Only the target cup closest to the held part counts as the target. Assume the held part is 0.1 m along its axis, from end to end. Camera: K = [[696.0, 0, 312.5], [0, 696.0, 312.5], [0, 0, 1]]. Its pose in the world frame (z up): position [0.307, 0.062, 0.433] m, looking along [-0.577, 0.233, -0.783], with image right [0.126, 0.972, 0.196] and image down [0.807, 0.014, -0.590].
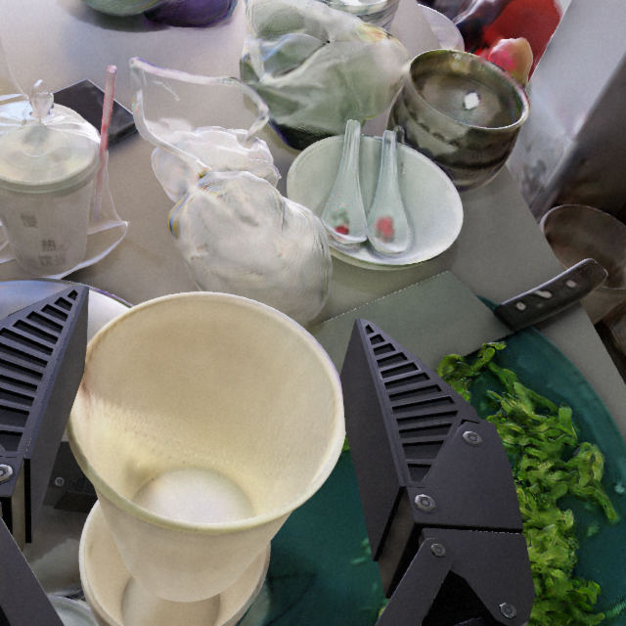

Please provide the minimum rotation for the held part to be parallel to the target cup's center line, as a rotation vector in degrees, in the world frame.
[1, 3, 0]

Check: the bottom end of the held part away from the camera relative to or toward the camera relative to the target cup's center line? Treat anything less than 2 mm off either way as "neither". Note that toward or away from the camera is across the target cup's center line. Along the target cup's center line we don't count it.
toward

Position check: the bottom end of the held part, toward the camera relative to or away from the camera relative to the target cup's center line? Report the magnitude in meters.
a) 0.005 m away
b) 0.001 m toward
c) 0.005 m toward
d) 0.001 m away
c

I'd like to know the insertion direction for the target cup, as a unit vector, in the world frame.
[0.00, 0.00, -1.00]

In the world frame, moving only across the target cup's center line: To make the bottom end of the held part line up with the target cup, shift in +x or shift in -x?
-x

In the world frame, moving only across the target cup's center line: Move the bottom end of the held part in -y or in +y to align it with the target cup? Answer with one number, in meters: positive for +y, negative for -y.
-0.003

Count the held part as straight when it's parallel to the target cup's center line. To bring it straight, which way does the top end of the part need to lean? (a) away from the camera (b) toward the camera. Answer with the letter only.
b

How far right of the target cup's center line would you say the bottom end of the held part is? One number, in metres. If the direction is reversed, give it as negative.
0.004

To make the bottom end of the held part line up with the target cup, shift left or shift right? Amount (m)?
0.004 m left

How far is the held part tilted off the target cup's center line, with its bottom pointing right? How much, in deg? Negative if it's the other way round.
-0.1

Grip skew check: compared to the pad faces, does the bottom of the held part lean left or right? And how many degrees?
1.0 deg right

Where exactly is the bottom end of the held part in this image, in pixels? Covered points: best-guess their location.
(188, 533)

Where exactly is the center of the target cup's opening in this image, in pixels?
(177, 543)

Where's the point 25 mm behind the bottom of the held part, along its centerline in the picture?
(193, 506)

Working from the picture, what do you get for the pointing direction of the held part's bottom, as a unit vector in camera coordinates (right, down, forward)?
[-0.20, 0.63, 0.75]

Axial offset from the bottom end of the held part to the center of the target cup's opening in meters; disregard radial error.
0.026 m

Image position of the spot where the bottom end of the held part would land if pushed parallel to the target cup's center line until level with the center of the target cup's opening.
(185, 555)

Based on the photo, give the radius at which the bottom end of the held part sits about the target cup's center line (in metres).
0.006
